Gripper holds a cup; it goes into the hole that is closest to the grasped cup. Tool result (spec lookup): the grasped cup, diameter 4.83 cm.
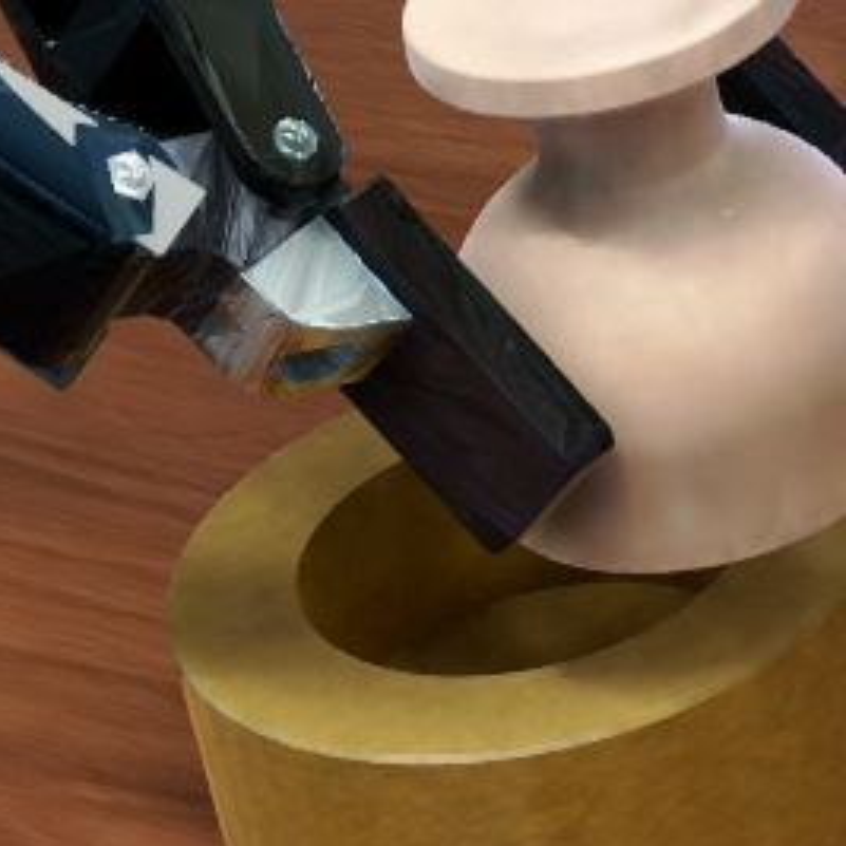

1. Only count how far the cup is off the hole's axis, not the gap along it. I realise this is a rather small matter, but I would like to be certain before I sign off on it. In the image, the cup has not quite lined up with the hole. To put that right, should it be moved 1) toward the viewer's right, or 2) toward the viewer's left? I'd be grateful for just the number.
2
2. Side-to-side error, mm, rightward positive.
21 mm
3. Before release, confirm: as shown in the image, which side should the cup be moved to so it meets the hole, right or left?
Left
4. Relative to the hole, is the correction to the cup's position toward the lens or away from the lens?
Away from the lens
